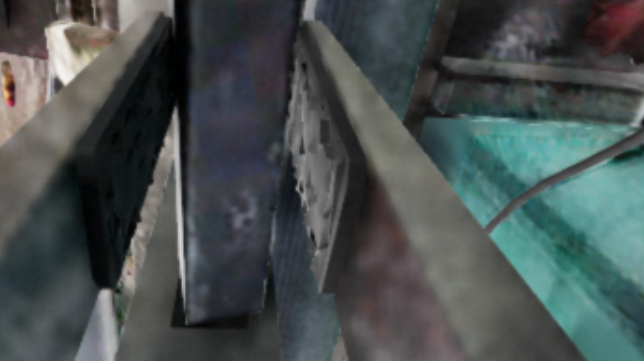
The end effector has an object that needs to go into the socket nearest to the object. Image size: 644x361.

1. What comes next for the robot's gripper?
Twist the object 12° clockwise, as seen from its rear end. Then slide it straight in.
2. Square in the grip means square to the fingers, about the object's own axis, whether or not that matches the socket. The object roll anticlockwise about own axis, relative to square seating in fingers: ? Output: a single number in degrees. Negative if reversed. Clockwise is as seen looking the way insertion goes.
12
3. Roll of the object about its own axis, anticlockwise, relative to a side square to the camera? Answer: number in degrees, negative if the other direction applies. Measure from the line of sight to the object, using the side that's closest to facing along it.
11
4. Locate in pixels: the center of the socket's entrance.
(217, 288)
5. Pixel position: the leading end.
(217, 283)
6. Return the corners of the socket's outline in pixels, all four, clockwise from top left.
(182, 254), (254, 256), (258, 329), (170, 328)
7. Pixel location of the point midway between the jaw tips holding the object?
(232, 66)
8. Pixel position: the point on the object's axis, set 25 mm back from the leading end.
(220, 215)
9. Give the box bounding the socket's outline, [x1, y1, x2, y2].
[170, 254, 258, 329]
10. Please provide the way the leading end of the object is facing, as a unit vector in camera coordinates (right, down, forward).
[-0.07, 0.93, 0.37]
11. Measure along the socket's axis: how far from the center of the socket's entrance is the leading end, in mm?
1.9 mm
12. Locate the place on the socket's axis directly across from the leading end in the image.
(217, 283)
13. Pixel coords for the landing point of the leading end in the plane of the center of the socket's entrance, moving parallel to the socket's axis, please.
(217, 288)
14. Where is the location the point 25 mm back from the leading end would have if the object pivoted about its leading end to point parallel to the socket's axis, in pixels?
(220, 216)
